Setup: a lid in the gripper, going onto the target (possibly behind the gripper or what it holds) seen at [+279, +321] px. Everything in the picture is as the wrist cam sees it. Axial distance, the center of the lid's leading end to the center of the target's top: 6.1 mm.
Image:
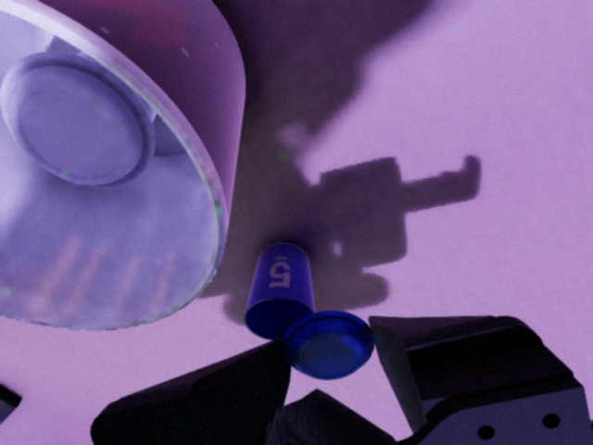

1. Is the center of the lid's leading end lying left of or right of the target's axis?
right
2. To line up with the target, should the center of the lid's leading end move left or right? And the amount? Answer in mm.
left, 21 mm
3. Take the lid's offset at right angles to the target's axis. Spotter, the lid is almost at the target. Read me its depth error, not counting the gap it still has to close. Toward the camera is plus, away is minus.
-6 mm
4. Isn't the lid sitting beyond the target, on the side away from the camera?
Yes
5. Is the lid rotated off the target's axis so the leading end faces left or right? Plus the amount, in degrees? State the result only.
left, 3°
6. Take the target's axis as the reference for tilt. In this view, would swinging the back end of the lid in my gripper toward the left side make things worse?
No
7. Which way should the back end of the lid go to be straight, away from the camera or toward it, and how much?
Away from the camera, 11 degrees.
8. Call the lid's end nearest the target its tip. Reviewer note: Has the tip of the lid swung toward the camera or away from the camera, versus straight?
The tip has swung 11° away from the camera.
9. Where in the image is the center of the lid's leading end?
(328, 343)
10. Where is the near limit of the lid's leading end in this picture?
(329, 308)
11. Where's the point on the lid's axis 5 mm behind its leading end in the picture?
(329, 352)
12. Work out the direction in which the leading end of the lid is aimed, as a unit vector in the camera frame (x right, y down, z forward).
[-0.03, -0.49, 0.87]
